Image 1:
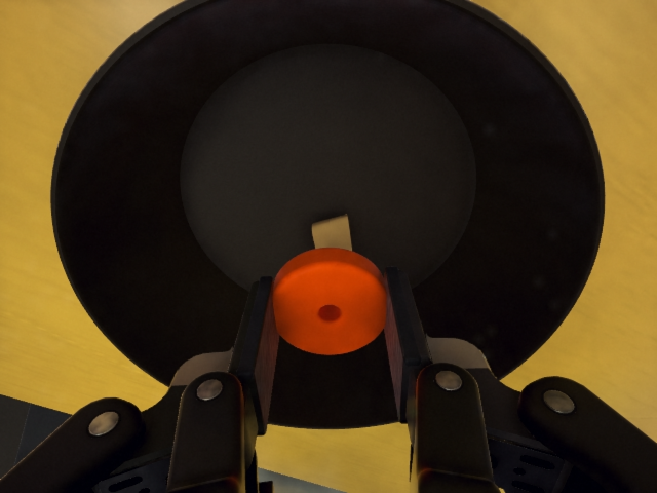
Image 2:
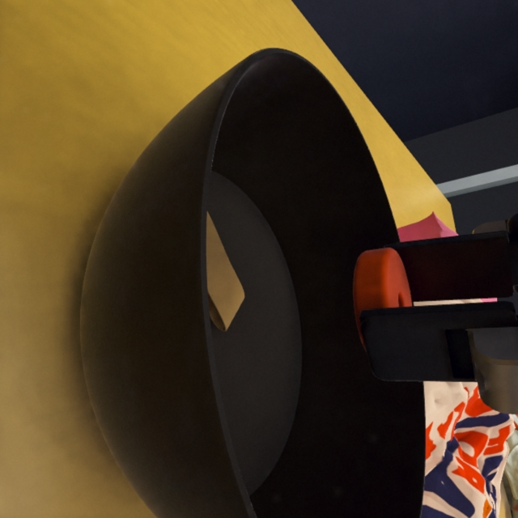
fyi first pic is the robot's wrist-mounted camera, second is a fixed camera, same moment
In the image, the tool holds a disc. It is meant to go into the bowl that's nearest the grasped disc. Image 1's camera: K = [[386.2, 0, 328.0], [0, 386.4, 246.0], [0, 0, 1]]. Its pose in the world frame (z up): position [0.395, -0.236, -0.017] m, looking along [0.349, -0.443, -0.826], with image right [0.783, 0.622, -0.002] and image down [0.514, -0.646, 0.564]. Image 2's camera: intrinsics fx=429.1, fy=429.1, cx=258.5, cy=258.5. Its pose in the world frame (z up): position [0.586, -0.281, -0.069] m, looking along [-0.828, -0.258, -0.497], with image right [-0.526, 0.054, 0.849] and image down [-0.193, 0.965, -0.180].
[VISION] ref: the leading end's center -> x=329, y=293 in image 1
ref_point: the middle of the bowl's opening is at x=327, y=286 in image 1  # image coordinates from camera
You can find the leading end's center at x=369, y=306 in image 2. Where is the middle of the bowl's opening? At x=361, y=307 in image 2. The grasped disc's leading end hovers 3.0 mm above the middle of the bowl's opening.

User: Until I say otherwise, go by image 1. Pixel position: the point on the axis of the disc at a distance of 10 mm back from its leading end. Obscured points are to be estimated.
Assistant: x=329, y=314

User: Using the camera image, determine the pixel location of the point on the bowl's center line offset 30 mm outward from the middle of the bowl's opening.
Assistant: x=327, y=360

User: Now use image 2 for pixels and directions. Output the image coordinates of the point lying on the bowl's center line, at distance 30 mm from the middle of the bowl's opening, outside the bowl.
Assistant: x=458, y=295

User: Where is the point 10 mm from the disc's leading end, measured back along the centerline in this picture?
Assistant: x=401, y=303

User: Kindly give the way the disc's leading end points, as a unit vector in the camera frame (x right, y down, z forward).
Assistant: [-0.86, 0.13, 0.49]

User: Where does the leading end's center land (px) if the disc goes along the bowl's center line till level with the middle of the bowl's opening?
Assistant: x=361, y=307

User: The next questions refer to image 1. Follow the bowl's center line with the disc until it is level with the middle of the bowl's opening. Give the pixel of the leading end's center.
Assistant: x=329, y=287

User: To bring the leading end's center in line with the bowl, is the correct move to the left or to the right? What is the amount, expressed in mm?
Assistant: 0.6 mm left

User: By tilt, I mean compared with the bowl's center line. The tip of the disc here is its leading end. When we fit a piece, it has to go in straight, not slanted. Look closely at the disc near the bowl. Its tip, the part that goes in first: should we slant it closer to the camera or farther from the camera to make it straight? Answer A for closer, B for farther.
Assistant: A

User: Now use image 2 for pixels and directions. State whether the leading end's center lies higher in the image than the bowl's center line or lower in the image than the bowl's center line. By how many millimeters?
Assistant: 0.1 mm higher
